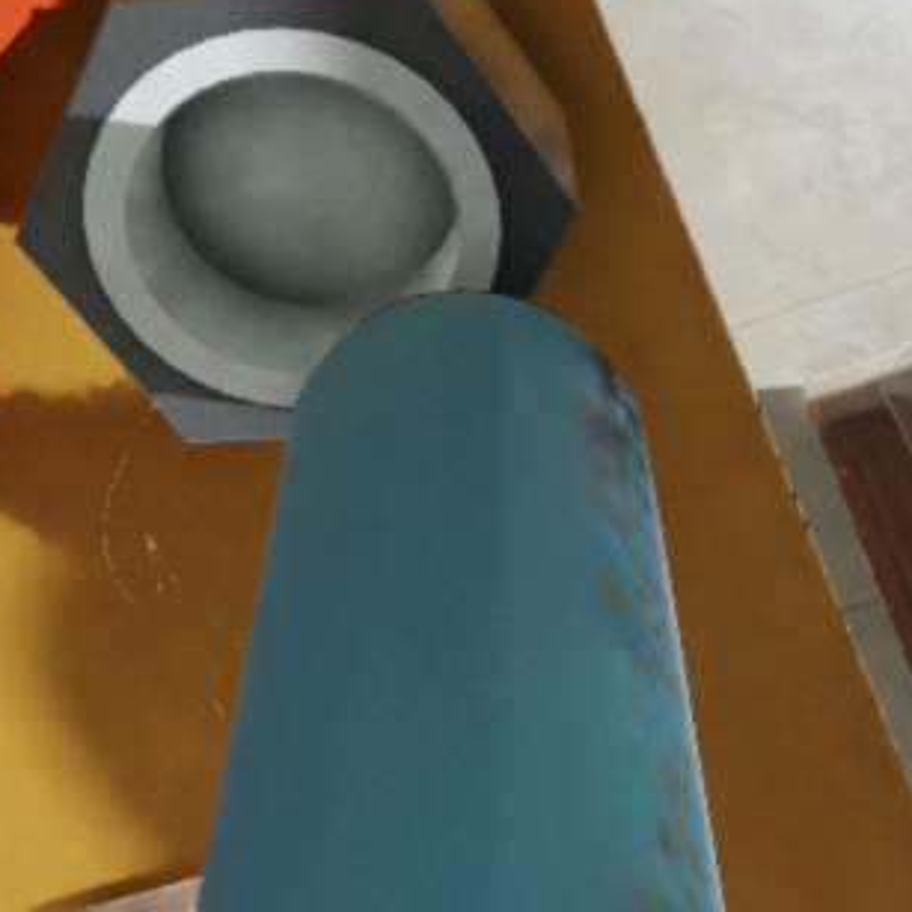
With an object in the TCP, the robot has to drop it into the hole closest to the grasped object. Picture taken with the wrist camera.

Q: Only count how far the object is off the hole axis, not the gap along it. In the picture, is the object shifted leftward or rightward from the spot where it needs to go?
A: It's shifted rightward.
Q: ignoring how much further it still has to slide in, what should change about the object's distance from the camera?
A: make it closer
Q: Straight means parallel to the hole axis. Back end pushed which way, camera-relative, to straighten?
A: Toward the camera.
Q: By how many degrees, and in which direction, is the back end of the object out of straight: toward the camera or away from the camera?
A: 6°, away from the camera
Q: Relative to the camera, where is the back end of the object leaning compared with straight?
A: Away from the camera
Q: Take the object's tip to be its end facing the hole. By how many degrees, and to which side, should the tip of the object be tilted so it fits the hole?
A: 2° to the right
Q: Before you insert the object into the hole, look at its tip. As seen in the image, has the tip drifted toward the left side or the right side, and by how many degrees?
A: The left side, 2 degrees
